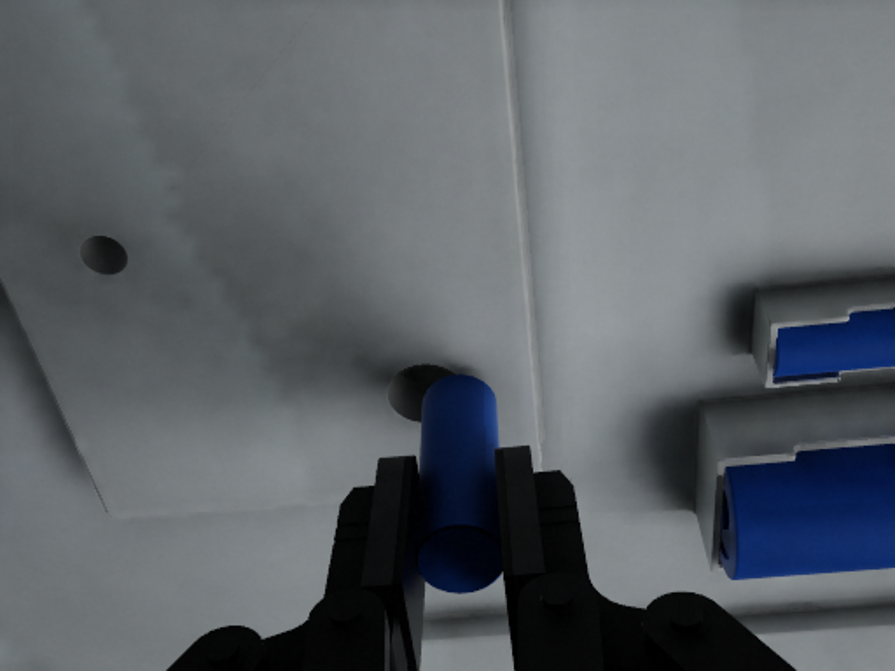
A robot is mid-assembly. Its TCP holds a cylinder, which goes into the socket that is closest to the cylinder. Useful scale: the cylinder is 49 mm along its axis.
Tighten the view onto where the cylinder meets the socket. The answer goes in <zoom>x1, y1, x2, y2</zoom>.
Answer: <zoom>300, 300, 650, 650</zoom>
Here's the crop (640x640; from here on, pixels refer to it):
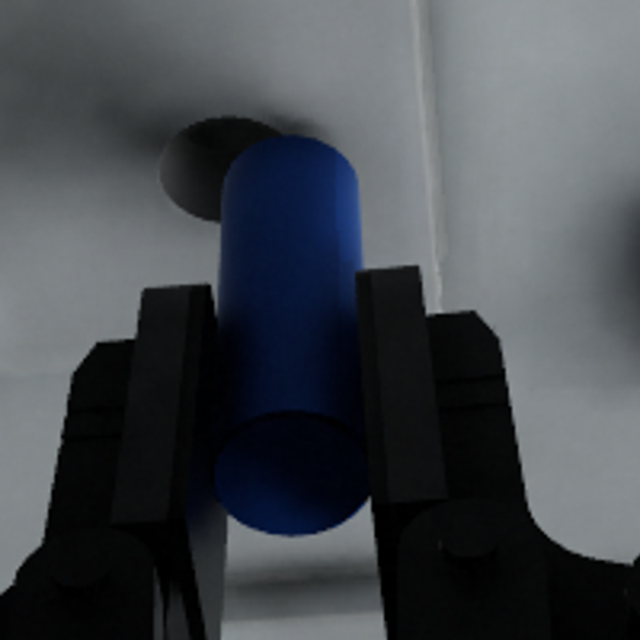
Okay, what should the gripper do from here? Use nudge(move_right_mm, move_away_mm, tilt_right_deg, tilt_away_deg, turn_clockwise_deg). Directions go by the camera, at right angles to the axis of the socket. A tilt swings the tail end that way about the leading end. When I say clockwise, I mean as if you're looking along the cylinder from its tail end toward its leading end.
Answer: nudge(-7.3, 0.0, 1, 8, 0)
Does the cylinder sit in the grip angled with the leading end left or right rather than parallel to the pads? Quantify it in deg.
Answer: 0°
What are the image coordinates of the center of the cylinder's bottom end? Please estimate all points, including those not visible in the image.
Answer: (291, 190)
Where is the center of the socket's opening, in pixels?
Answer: (229, 171)
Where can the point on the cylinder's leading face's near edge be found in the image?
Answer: (291, 132)
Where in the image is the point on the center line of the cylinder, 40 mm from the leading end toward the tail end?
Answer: (291, 414)
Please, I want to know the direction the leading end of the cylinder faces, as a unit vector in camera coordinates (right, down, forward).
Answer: [0.01, -0.51, 0.86]
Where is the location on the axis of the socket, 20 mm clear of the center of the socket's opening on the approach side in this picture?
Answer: (227, 291)
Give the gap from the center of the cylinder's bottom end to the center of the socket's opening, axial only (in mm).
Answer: 3.4 mm
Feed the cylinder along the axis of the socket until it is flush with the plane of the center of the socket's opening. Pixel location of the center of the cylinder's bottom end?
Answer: (290, 171)
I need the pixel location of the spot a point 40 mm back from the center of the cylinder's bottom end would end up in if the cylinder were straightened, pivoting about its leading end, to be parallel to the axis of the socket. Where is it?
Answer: (295, 453)
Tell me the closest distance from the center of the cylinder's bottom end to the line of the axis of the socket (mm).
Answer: 7.3 mm
